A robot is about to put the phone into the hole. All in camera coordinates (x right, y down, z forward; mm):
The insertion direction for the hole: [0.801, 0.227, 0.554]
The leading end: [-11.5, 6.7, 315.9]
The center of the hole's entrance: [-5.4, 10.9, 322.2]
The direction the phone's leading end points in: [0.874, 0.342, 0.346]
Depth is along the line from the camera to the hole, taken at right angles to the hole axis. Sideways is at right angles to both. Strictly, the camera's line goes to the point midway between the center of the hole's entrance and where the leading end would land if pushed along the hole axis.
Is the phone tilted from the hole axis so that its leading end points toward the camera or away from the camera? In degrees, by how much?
Toward, 13°

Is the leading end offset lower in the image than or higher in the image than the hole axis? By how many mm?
Higher, 2.4 mm

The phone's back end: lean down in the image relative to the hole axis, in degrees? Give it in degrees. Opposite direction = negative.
-6

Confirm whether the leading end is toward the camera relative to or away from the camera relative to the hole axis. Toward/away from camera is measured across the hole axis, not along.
Toward
